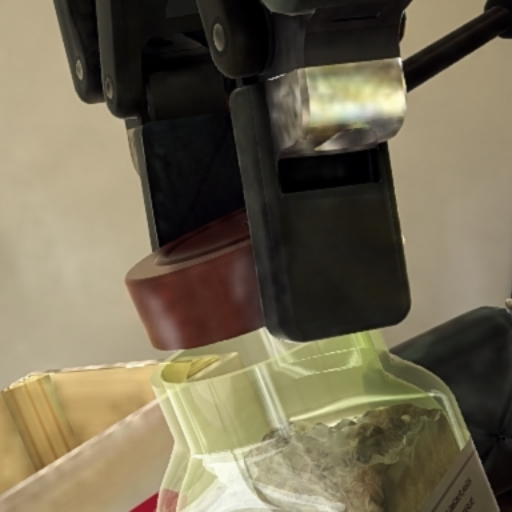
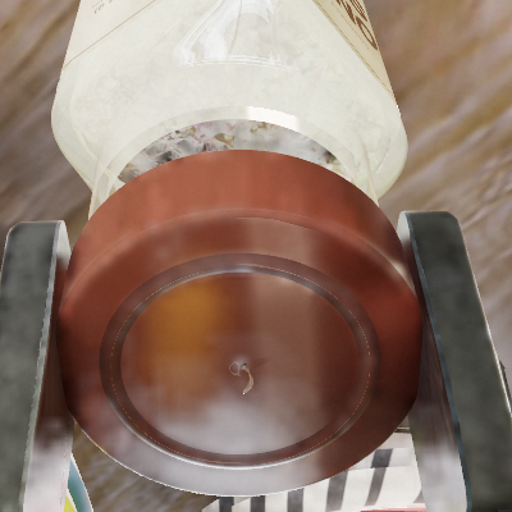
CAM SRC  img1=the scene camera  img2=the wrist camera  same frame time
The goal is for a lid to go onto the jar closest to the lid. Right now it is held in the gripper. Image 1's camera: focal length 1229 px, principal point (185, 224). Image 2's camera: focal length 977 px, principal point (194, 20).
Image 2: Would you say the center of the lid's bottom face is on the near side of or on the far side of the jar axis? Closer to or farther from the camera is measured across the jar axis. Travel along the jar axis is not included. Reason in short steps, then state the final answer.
Image 2: leading end at (236, 295), jar at (233, 230)
Image 1: leading end at (276, 291), jar at (257, 336)
Let g be the gap along the axis, d the offset away from image 2's camera, and s the offset to the right in image 2
s ≈ 0.1 mm
In image 2 it looks 8.3 mm out along the axis: 0.62 g + 0.78 d = 8.3
In image 1 it looks 5.8 mm out along the axis: 0.98 g + 0.07 d + 0.21 s = 5.8
Solving: g = 5.4 mm, d = 6.3 mm
So: far side

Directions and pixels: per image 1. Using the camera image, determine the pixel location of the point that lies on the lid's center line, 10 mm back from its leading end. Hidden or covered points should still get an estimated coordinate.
(253, 236)

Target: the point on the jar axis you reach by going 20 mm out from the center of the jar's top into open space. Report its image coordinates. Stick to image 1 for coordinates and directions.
(211, 225)

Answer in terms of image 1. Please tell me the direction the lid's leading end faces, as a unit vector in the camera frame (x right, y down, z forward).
[0.39, 0.91, 0.12]

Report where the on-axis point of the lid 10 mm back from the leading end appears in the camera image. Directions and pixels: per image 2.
(239, 352)

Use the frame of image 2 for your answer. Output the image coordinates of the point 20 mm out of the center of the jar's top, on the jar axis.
(237, 342)

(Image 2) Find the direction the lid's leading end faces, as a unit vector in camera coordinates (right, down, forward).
[0.01, -0.43, 0.90]

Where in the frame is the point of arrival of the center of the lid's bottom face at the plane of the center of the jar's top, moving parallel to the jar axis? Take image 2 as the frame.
(235, 267)

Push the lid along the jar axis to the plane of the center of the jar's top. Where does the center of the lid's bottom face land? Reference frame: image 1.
(288, 320)
